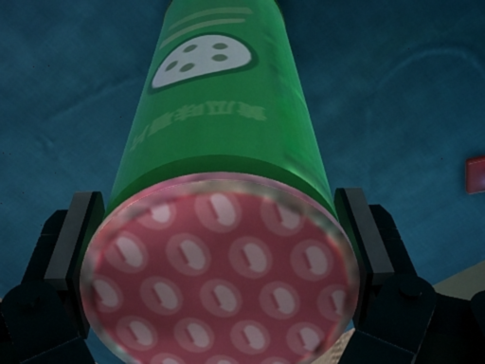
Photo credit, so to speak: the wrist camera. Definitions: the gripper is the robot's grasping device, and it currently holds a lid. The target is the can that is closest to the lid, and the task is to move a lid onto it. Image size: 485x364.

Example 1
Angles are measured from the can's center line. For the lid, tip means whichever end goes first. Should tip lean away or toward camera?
toward
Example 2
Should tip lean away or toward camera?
toward
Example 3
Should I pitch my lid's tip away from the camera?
No.
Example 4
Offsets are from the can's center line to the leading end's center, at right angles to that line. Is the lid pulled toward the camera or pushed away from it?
pulled
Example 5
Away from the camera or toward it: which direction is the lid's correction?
Away from the camera.
